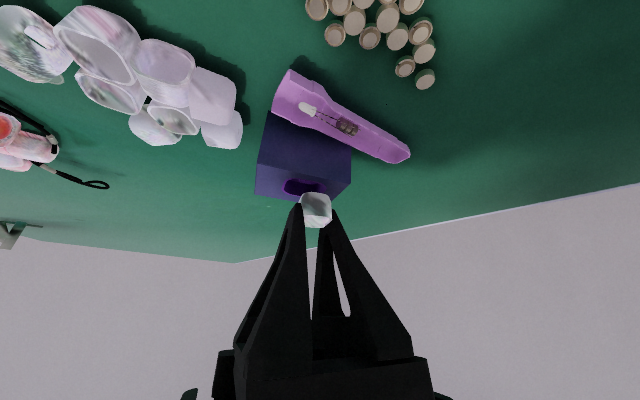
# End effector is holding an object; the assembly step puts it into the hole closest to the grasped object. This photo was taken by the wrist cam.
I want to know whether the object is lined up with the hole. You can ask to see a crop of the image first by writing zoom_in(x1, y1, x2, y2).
zoom_in(270, 120, 380, 230)
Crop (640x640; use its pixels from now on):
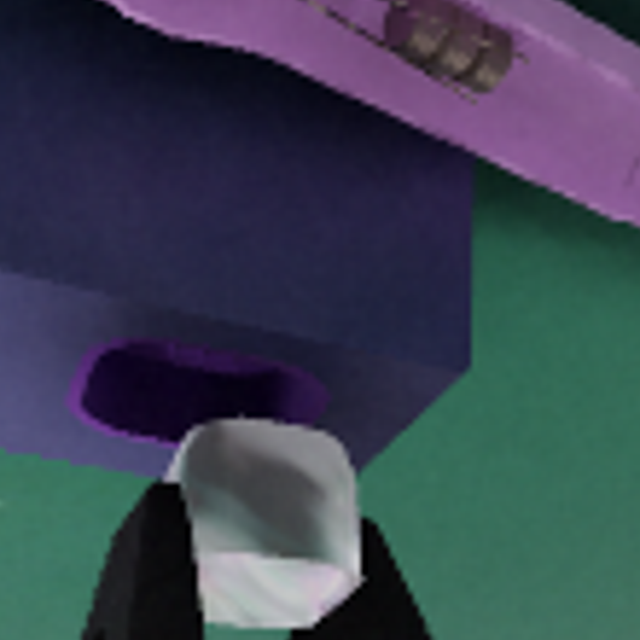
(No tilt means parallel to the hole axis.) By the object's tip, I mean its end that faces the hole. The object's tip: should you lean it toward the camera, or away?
toward
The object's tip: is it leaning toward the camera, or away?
away
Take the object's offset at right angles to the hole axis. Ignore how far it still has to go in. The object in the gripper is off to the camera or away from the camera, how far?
Away from the camera, 6 mm.
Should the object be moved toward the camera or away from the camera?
toward the camera
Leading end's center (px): (255, 451)
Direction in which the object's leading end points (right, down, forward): [-0.01, -0.88, 0.47]
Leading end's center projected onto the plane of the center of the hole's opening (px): (257, 432)
